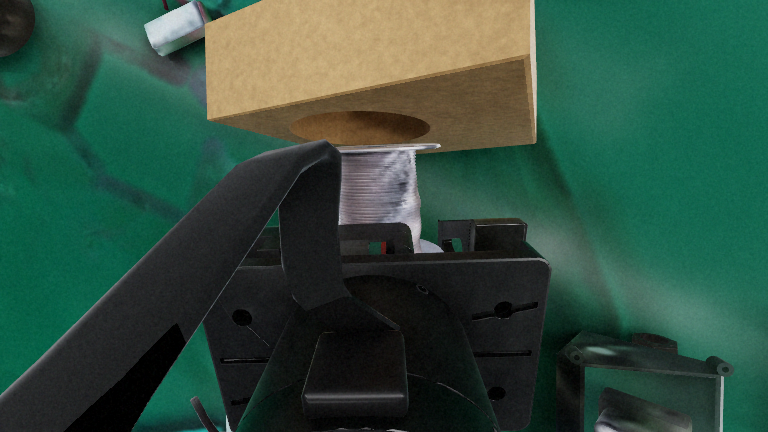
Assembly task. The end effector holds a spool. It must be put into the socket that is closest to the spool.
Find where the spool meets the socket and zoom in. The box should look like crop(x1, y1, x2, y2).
crop(240, 50, 520, 330)
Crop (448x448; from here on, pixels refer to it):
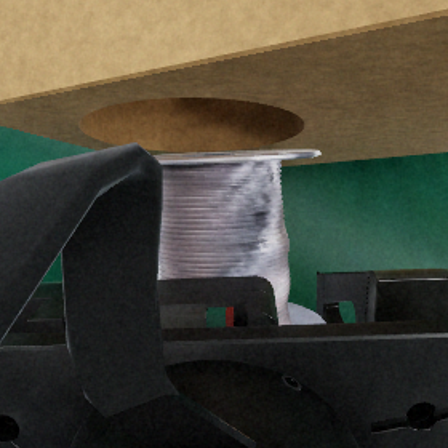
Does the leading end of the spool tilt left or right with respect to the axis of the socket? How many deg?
2 degrees left
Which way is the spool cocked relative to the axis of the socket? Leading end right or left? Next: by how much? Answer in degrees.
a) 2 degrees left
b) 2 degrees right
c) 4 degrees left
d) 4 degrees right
a
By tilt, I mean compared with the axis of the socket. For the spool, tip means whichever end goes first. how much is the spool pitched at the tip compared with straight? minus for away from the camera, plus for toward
+12°
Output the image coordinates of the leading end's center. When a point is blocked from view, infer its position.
(210, 153)
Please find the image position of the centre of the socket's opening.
(192, 130)
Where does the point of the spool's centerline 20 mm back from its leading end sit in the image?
(213, 217)
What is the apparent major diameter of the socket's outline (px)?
226
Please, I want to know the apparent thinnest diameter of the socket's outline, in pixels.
54
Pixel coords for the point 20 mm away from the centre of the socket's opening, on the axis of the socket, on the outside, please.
(193, 196)
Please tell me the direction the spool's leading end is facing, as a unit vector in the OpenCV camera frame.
[-0.03, -0.97, -0.24]
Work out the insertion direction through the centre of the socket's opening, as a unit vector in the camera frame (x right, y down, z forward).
[-0.01, -1.00, -0.03]
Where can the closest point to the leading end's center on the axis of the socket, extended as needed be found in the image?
(193, 152)
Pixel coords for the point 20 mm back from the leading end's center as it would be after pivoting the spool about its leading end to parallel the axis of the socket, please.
(211, 218)
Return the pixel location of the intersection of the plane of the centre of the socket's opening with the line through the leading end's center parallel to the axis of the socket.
(210, 131)
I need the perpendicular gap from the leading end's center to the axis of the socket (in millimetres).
5.5
